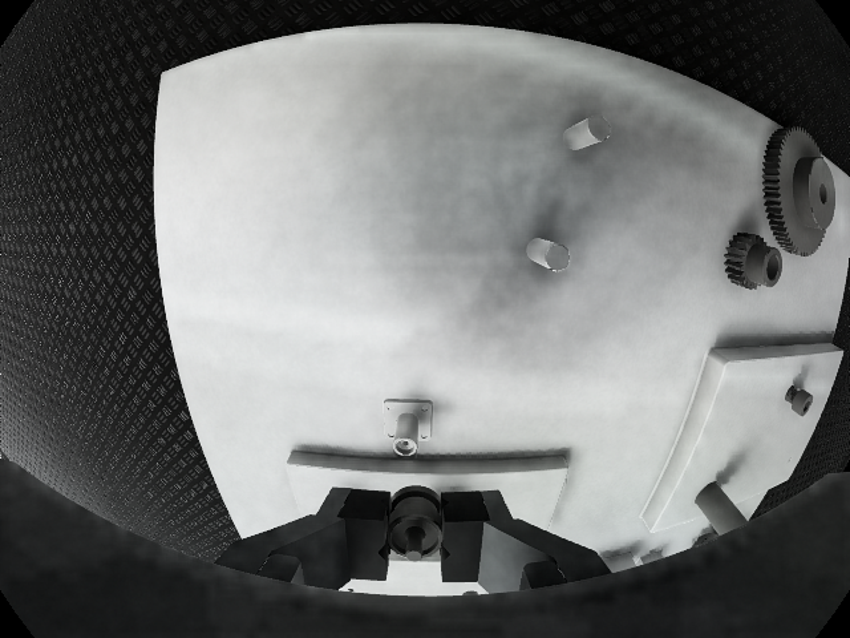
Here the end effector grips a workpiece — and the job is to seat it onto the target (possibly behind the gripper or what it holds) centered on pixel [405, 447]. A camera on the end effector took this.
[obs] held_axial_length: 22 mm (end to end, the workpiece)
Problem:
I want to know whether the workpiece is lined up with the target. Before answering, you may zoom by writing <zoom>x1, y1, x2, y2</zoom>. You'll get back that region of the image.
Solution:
<zoom>330, 370, 570, 610</zoom>
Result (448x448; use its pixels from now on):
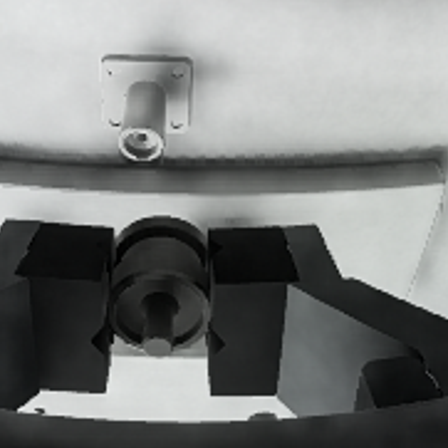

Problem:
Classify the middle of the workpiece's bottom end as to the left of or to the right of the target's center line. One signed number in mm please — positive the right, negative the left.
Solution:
4.5

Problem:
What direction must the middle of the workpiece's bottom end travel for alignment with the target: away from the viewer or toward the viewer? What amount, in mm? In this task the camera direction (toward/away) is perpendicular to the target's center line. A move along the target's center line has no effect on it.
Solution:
0.7 mm away

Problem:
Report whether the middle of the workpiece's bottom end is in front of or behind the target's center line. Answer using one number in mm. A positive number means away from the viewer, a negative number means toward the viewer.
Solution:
-0.7

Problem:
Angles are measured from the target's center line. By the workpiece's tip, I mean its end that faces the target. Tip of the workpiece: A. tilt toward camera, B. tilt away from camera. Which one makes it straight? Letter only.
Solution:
A

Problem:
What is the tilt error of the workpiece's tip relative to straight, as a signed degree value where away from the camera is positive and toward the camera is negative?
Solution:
+18.9°

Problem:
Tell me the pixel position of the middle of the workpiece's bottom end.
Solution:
(161, 257)

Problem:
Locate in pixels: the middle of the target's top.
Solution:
(141, 144)

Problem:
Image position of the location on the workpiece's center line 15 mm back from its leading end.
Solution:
(159, 314)

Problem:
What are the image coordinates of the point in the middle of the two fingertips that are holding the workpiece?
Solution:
(161, 265)

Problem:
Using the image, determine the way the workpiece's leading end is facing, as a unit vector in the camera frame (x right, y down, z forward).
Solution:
[0.00, 0.02, 1.00]

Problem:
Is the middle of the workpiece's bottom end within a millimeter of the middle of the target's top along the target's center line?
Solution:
no

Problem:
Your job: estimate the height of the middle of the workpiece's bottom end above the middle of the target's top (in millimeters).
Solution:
27.6

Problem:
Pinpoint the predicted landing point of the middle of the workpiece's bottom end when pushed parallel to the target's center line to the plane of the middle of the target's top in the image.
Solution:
(166, 143)

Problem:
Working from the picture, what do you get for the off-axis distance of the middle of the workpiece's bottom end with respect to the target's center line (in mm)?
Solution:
4.5
